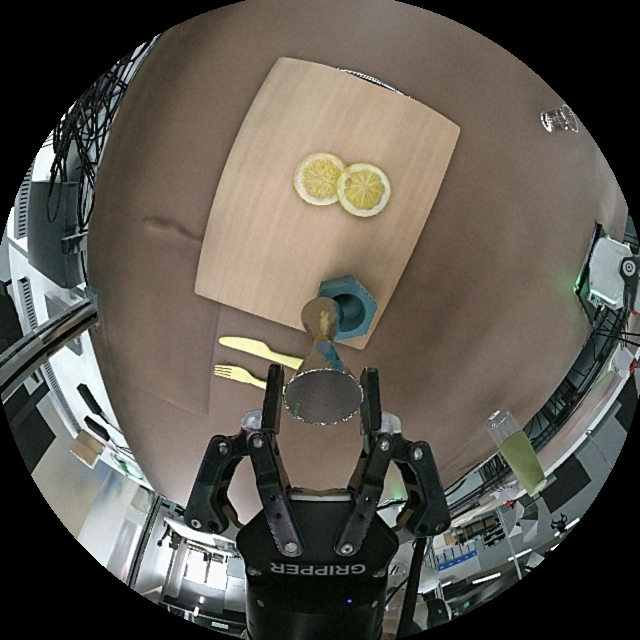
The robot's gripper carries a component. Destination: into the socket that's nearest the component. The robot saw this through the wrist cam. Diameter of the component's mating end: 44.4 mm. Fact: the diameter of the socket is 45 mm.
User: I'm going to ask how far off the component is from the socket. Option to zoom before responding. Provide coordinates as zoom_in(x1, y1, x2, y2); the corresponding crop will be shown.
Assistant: zoom_in(220, 270, 410, 460)
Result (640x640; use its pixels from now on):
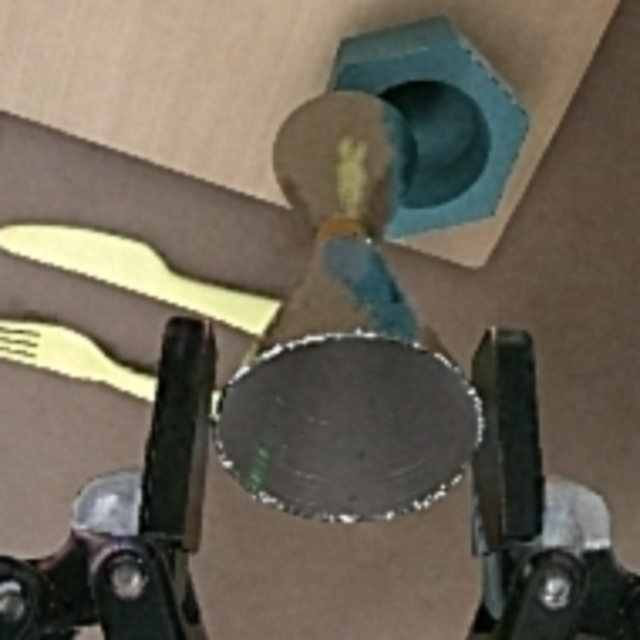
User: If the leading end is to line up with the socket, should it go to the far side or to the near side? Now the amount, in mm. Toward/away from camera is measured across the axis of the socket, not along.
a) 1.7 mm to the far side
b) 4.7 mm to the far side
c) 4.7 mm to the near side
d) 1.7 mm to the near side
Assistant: b
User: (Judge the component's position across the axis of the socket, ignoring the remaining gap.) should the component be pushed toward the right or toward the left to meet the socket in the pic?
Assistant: toward the right
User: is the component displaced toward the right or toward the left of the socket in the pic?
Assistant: toward the left
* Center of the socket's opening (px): [421, 146]
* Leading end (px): [345, 159]
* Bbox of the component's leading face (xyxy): [272, 90, 418, 223]
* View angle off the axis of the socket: 25°
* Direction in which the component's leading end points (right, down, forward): [0.00, -0.43, 0.90]
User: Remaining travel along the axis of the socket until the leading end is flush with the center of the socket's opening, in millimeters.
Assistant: Unclear at this size: roughly 0 to 18 mm. A closer look would help.
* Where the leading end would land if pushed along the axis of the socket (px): [344, 143]
